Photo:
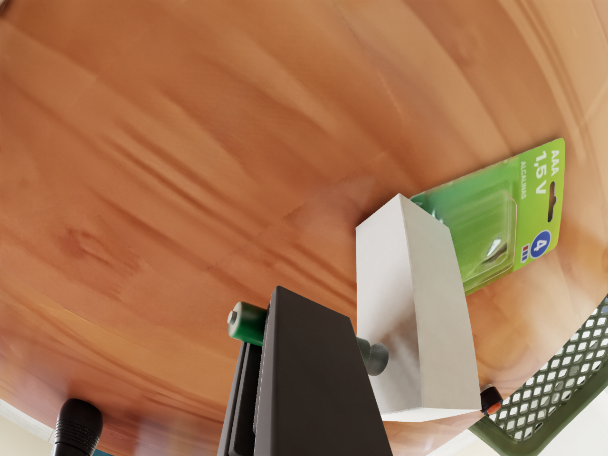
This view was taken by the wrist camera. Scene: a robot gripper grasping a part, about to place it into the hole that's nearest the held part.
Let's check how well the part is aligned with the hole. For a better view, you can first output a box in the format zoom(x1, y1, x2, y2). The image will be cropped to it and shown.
zoom(320, 310, 420, 410)
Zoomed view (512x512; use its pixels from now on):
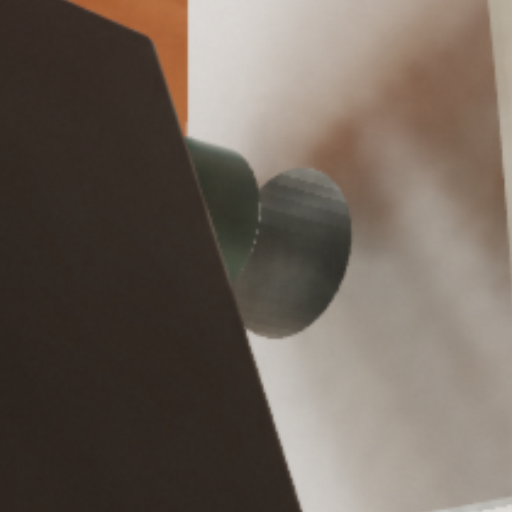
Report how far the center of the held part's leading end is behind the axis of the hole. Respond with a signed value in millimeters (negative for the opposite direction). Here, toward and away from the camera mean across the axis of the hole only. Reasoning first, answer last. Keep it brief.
Leading end at (210, 227), hole at (286, 252)
Gap along the axis ≈ 6.2 mm
Pushed straight in, it lands at (280, 244)
Its miss has a component of 8.4 px away from the viewer
Scale that way ≈ 10.27 px/mm
Offset = 8.4 / 10.27 = 0.8 mm
Final answer: 0.8
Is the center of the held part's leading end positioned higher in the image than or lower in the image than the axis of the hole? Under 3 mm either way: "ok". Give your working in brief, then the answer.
Leading end at (210, 227), hole at (286, 252)
Gap along the axis ≈ 6.2 mm
Pushed straight in, it lands at (280, 244)
Its miss has a component of 6.2 px toward the top of the picture
Scale that way ≈ 15.16 px/mm
Offset = 6.2 / 15.16 = 0.4 mm
Final answer: ok
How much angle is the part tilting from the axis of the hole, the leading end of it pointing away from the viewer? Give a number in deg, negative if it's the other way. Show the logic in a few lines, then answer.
Leading end at (210, 227)
10 mm back along its center line: (83, 196)
If it were straight, that would be at (86, 193)
The difference has a component of 2.3 px away from the viewer
At about 9.65 px/mm, that's 2.3 / 9.65 = 0.2 mm
Its tail end leans asin(0.2 / 10) = 1° that way, so its leading end points toward the viewer
Final answer: -1
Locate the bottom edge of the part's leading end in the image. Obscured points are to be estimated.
(188, 305)
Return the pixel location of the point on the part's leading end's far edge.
(162, 214)
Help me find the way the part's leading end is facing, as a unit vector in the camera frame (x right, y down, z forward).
[0.85, 0.39, 0.35]
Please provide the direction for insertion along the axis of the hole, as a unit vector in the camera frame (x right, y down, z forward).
[0.83, 0.41, 0.37]
